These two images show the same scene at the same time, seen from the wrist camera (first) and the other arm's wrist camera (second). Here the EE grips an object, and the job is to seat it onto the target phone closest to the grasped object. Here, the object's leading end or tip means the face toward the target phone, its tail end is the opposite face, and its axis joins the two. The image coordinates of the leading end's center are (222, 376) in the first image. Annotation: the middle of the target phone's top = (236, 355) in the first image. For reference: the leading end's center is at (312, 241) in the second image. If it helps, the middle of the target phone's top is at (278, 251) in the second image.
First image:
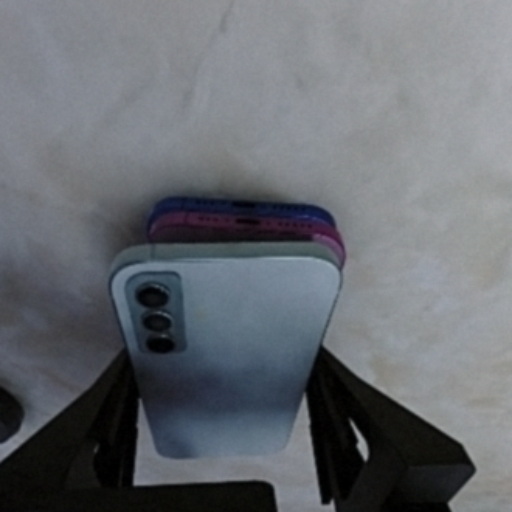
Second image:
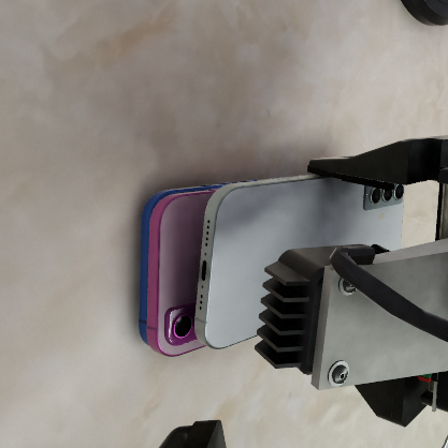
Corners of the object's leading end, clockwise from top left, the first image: (103, 242), (346, 238), (281, 442), (159, 447)
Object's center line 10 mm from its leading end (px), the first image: (223, 396)
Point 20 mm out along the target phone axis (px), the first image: (234, 391)
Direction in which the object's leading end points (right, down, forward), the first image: [-0.05, -0.77, 0.64]
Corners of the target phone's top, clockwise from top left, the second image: (158, 197), (363, 173), (366, 291), (155, 366)
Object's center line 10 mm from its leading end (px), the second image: (326, 245)
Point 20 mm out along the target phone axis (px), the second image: (306, 254)
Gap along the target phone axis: 17 mm
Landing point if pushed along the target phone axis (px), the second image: (289, 238)
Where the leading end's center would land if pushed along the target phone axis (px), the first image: (226, 344)
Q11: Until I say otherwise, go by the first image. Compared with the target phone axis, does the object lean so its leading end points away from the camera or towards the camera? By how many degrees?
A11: 1° away
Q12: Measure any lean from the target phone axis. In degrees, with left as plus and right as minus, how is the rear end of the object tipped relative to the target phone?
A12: -8°
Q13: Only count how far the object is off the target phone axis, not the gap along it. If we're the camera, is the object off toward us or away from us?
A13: toward us
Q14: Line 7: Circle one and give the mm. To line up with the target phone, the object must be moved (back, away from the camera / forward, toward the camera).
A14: Back, away from the camera, 8 mm
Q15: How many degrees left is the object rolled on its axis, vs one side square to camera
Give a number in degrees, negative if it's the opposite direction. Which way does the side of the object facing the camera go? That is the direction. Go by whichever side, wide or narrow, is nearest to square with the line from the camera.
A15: -3
